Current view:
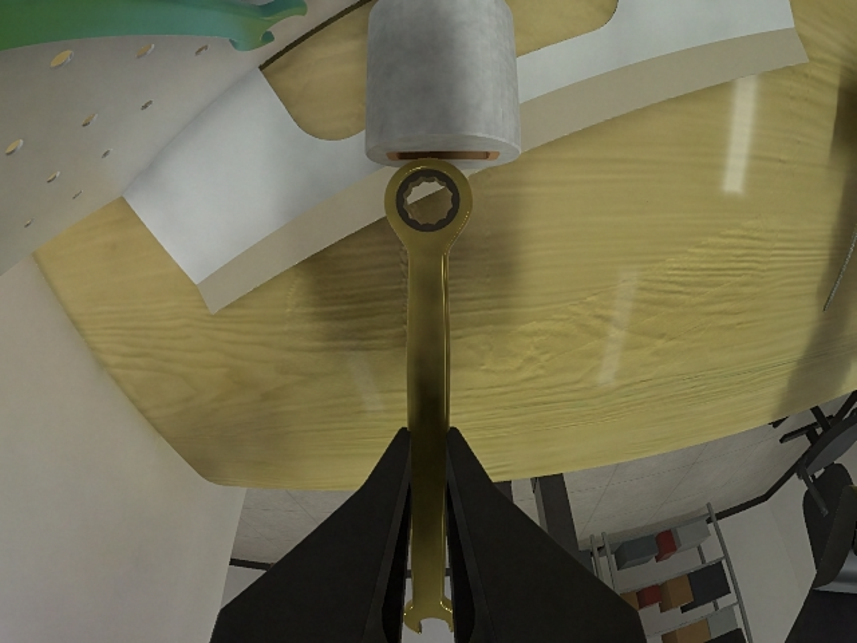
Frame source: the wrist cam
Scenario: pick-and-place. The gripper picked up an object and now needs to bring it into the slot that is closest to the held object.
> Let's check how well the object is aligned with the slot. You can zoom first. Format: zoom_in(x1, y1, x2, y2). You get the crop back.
zoom_in(240, 20, 650, 430)
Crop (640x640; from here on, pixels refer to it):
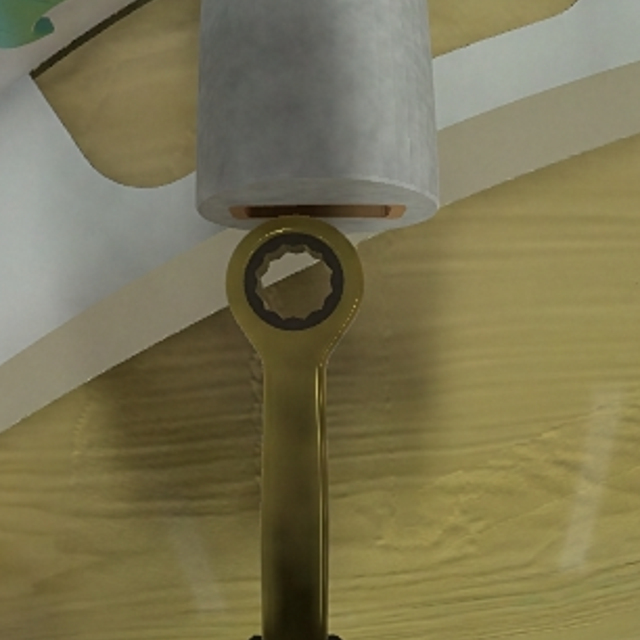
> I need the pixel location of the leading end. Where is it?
(295, 218)
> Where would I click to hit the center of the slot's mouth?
(317, 211)
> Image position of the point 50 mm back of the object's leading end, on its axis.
(294, 526)
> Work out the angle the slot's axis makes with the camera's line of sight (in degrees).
76.2°
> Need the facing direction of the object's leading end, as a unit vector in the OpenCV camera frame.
[0.00, -0.99, -0.16]
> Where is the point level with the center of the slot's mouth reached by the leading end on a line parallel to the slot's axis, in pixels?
(295, 214)
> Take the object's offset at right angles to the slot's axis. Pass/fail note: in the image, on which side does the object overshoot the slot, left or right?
Left
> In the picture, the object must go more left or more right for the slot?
More right
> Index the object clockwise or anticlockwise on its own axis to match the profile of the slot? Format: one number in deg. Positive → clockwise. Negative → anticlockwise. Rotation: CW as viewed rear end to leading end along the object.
2.3
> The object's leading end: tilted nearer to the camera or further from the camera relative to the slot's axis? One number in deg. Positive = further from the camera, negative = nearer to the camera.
1.3
